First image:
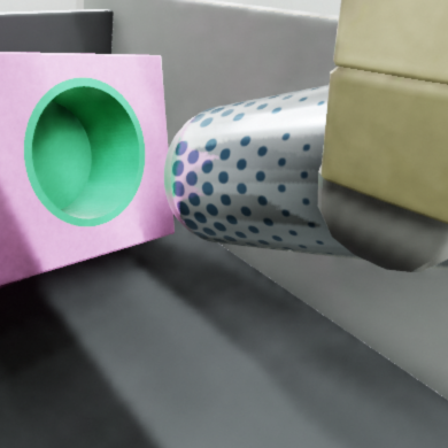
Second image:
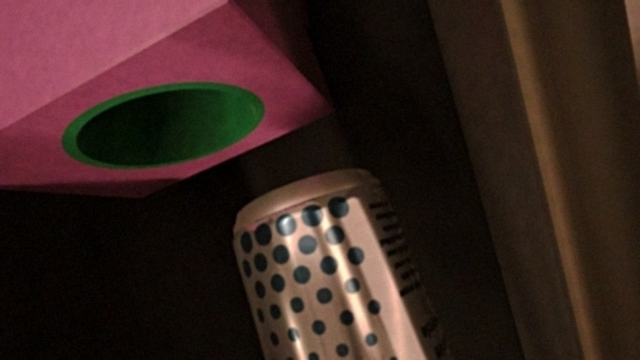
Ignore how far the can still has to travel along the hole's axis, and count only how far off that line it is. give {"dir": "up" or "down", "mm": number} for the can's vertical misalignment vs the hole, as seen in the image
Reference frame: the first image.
{"dir": "down", "mm": 11.1}
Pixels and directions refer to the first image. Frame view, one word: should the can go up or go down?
up
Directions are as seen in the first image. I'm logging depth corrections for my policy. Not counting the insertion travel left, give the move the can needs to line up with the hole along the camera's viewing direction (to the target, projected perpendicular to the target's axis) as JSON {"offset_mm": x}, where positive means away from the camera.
{"offset_mm": -32.9}
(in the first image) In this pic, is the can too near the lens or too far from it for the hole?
Too far
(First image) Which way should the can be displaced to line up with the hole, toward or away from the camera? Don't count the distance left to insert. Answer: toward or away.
toward
